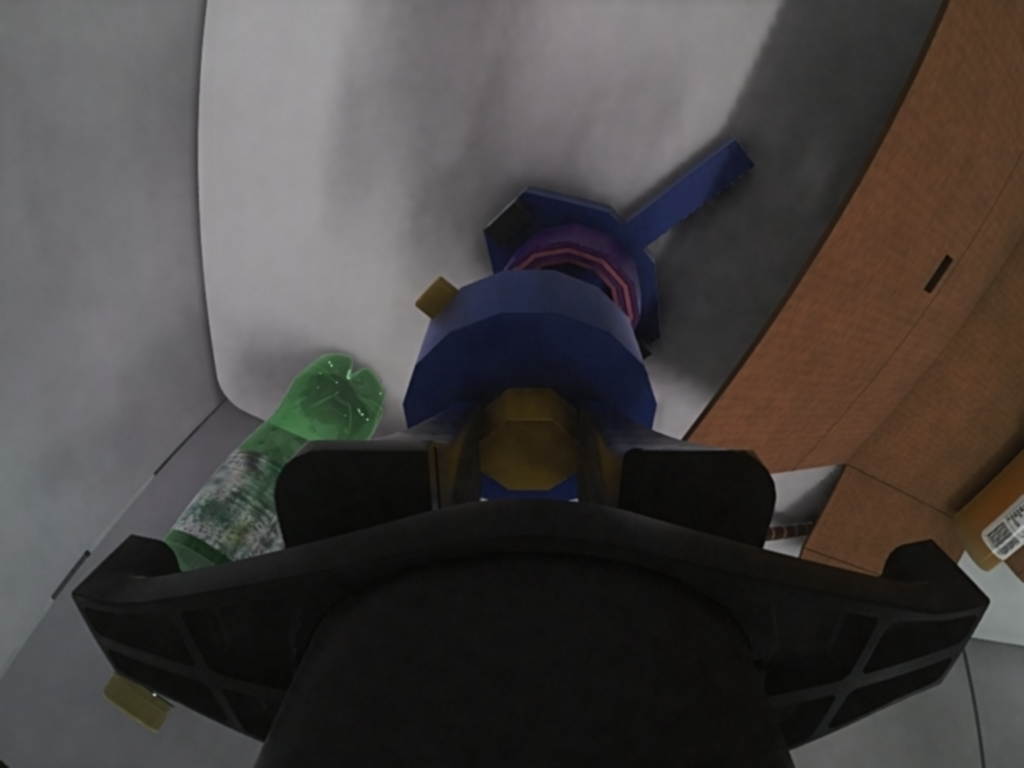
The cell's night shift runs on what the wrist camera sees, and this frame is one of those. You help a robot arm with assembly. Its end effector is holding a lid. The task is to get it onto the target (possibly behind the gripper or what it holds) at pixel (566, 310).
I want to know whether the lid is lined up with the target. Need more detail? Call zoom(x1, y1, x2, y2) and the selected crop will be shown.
zoom(340, 150, 730, 540)
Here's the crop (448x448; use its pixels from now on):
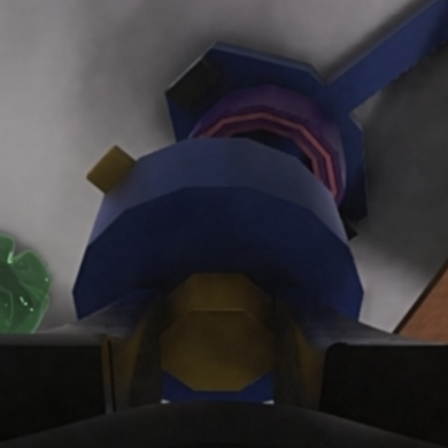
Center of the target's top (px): (260, 184)
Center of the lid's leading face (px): (218, 253)
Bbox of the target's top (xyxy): [179, 105, 343, 253]
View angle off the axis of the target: 29°
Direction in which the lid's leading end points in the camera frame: [0.03, -0.59, 0.81]
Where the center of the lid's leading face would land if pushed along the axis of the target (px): (251, 161)
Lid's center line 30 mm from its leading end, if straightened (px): (192, 324)
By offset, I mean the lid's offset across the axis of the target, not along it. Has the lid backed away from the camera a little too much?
No
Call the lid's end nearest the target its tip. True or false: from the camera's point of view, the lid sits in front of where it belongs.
True
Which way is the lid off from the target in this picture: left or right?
left
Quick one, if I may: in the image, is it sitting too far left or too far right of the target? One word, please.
left
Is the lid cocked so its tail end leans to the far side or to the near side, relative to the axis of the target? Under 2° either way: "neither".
Near side
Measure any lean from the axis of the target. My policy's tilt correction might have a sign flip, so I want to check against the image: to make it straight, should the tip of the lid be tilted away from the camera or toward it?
The tip should be tilted toward the camera.
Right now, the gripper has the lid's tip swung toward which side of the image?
Left
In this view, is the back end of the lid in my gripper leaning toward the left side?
No
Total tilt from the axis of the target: 12°
